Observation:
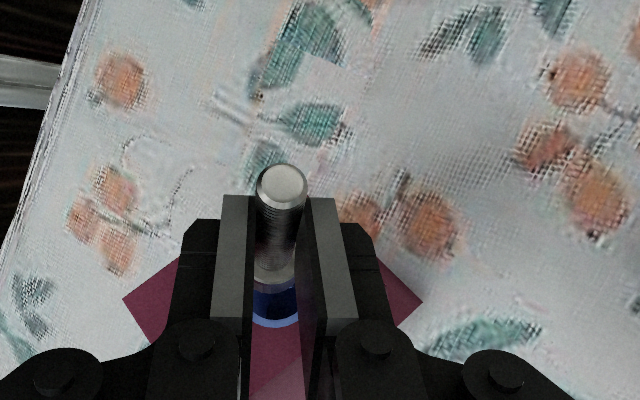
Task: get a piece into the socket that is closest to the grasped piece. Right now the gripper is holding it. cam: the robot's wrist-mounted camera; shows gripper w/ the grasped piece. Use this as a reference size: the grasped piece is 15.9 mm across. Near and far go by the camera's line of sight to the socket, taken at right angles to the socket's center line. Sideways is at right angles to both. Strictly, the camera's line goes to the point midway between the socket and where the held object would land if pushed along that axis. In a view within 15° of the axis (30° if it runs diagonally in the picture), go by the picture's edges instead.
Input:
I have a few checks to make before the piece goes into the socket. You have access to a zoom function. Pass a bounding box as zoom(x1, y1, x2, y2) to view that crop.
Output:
zoom(100, 100, 360, 360)
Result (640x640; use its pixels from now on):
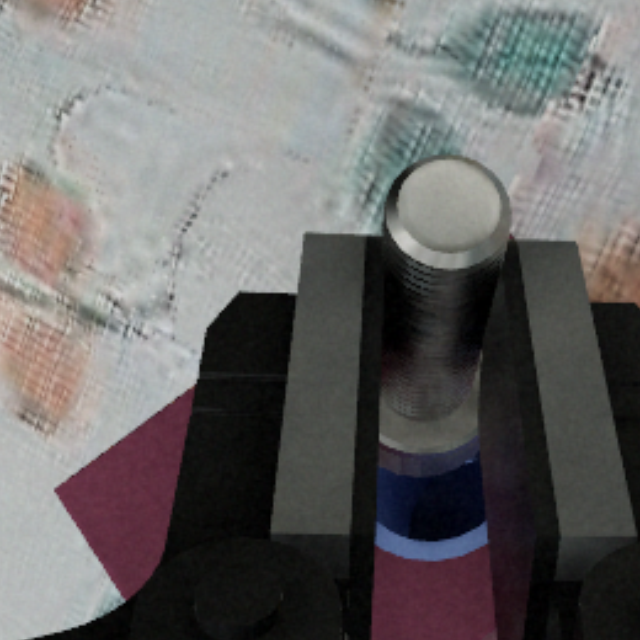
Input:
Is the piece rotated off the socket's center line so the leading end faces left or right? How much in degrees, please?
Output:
11° left
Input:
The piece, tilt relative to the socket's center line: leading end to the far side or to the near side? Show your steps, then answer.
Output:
Leading end at (419, 405)
30 mm back along its center line: (435, 300)
If it were straight, that would be at (353, 292)
The difference has a component of 44.1 px to the near side
At about 10.36 px/mm, that's 44.1 / 10.36 = 4.3 mm
Its back end leans asin(4.3 / 30) = 8° that way, so its leading end points to the far side
Answer: far side
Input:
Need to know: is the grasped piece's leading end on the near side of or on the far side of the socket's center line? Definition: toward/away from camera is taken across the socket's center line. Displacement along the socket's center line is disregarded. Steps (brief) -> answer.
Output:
Leading end at (419, 405), socket at (435, 459)
Gap along the axis ≈ 3.5 mm
Pushed straight in, it lands at (425, 415)
Its miss has a component of 41.9 px to the far side
Scale that way ≈ 8.85 px/mm
Offset = 41.9 / 8.85 = 4.7 mm
Answer: far side
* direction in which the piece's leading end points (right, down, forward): [-0.12, 0.40, 0.91]
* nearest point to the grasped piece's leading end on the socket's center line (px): (428, 449)
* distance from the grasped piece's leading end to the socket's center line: 5.0 mm
